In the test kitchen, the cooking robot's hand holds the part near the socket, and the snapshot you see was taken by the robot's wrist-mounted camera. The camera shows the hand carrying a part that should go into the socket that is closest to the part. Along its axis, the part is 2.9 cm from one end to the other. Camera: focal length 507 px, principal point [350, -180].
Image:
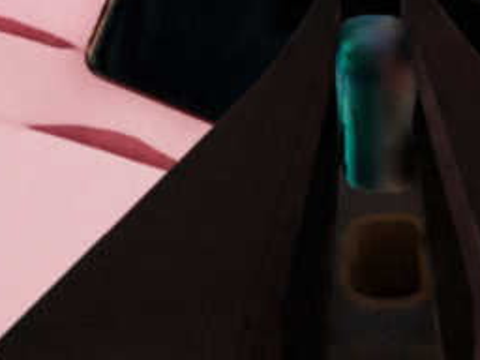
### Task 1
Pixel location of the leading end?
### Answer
[379, 169]

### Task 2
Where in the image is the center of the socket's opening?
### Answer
[387, 256]

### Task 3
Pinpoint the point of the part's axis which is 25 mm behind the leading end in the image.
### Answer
[375, 44]

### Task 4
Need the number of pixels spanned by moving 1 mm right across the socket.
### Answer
5.0

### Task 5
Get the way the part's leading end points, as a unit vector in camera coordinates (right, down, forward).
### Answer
[0.04, 0.99, 0.10]

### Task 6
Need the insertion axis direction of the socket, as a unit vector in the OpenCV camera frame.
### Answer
[0.09, 0.99, 0.09]

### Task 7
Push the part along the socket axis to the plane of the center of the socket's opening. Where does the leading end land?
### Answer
[389, 274]

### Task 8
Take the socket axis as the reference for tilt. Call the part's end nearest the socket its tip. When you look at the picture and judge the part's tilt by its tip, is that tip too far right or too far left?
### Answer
The tip is too far left.

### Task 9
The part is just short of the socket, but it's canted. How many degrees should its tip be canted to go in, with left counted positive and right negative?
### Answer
-3°

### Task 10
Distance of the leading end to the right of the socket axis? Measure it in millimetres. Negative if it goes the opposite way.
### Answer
+0.2

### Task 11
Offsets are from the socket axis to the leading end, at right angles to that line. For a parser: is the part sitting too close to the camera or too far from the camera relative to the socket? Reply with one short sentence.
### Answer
It is too close to the camera.
